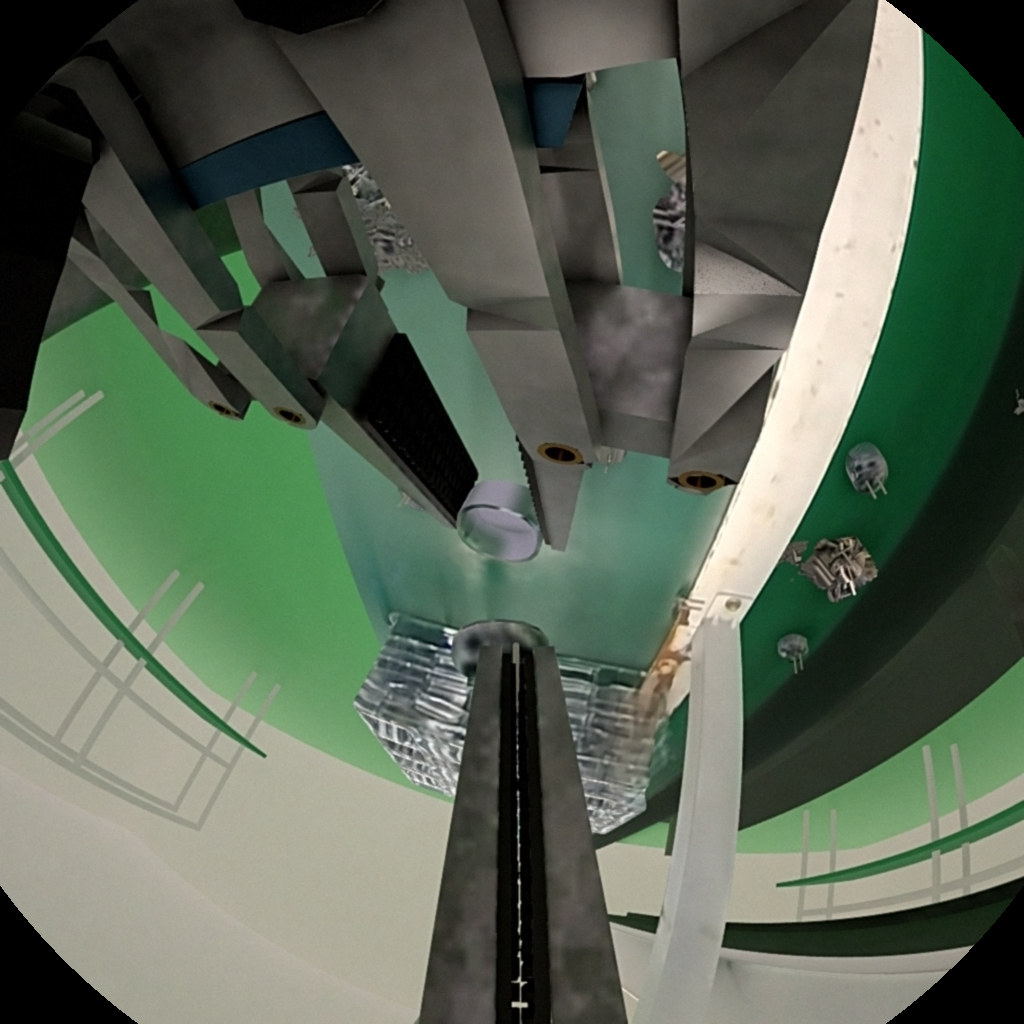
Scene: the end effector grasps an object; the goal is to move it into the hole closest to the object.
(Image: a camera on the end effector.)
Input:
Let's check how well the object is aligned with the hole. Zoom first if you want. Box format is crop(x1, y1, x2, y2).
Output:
crop(420, 430, 700, 710)
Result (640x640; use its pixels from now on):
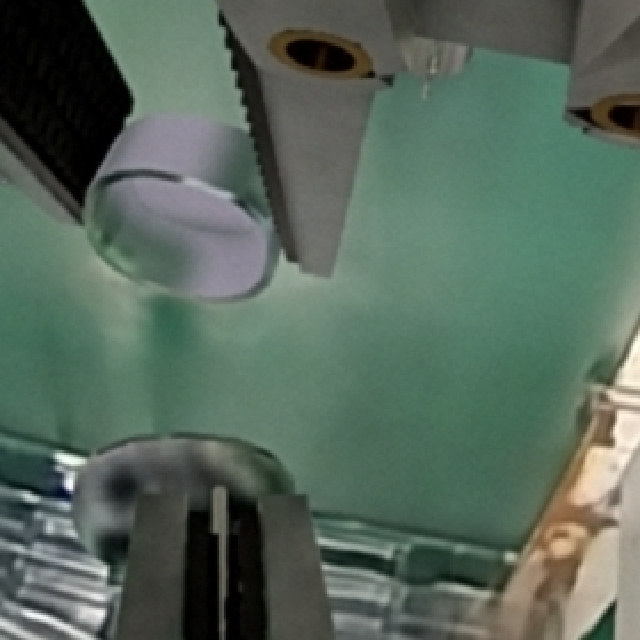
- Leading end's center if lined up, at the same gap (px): (74, 477)

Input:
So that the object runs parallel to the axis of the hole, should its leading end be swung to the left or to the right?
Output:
Right

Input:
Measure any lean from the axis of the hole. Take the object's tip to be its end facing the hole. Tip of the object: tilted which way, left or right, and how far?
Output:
10° to the left
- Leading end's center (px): (184, 507)

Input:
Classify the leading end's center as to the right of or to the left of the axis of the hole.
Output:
Right
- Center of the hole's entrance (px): (179, 238)
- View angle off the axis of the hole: 47°
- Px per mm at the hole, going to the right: 7.6
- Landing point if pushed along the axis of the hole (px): (270, 258)
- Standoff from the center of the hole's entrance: 38.6 mm

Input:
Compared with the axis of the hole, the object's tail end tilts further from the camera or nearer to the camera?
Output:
Nearer

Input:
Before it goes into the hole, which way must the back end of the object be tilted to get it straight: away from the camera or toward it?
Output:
The back end must be tilted 23° away from the camera.
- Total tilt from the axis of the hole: 25°
